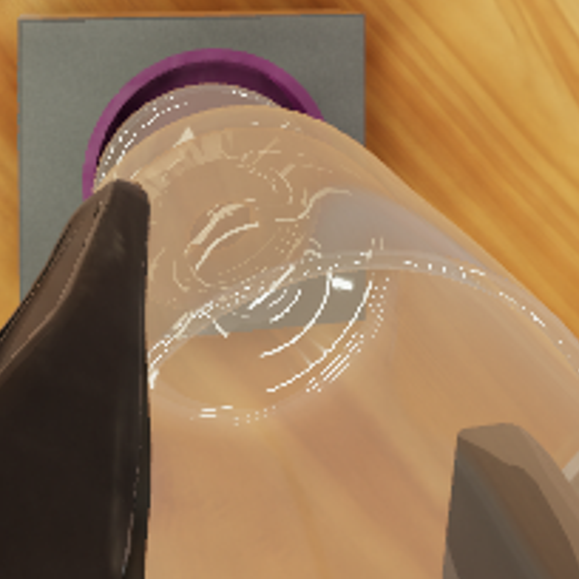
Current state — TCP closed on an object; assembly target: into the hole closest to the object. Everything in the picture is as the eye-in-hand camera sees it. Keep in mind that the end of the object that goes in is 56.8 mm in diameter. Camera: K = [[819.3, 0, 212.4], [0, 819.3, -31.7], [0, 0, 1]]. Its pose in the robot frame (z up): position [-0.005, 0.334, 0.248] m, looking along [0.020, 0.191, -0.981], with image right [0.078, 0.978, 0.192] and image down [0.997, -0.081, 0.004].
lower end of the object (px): [207, 194]
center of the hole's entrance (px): [212, 176]
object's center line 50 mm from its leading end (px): [246, 285]
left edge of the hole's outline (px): [95, 182]
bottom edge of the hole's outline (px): [212, 292]
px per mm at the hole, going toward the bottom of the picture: 3.8
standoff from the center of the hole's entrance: 11.6 mm
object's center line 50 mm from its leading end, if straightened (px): [256, 267]
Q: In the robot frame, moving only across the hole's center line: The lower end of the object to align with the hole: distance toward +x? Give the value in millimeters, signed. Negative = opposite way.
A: -1.1
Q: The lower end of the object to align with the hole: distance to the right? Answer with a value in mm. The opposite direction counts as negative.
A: 3.5
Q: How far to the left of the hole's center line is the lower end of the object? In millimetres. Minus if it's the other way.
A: 3.5
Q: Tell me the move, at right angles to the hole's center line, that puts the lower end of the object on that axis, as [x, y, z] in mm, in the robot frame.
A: [-1.1, 3.6, 0.0]
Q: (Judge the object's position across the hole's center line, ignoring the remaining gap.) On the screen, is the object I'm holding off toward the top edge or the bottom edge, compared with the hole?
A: bottom
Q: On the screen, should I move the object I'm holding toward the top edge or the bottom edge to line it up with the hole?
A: top
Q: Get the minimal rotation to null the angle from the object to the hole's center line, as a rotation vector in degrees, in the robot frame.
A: [-2, -4, 0]
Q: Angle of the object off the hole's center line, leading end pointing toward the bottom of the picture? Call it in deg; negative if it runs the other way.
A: -4
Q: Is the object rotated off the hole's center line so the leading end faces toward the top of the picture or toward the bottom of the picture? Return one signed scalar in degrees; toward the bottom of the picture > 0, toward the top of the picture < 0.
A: -4
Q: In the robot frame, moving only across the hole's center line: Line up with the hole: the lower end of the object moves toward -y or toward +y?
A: +y
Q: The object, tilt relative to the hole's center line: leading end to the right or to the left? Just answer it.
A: right
